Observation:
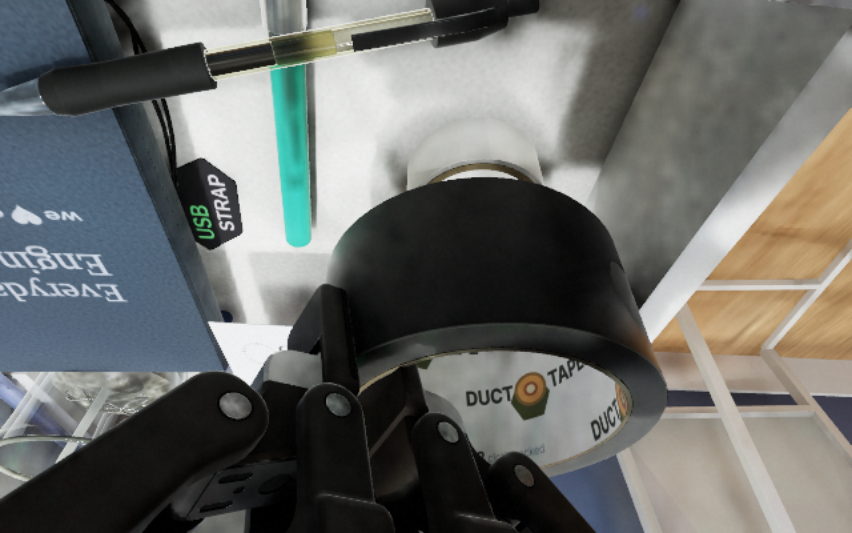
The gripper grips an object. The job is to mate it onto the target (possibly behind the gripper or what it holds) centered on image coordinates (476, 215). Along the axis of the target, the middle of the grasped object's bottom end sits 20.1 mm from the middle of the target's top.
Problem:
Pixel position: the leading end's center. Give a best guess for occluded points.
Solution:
(470, 288)
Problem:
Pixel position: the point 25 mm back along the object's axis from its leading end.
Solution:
(475, 351)
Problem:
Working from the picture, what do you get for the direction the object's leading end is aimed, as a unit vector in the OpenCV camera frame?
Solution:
[-0.01, -0.76, 0.65]
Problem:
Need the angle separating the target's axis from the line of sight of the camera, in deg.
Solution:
45.4
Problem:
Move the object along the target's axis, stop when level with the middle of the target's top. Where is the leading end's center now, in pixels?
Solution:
(466, 243)
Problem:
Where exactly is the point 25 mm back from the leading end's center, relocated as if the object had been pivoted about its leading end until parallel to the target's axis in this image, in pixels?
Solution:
(475, 352)
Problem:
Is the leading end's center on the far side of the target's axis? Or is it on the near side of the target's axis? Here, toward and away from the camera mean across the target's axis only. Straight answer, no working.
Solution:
Far side
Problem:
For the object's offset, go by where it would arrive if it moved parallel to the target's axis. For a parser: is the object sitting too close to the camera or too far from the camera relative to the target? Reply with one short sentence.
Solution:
It is too far from the camera.
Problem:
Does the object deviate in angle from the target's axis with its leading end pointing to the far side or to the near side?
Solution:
Far side
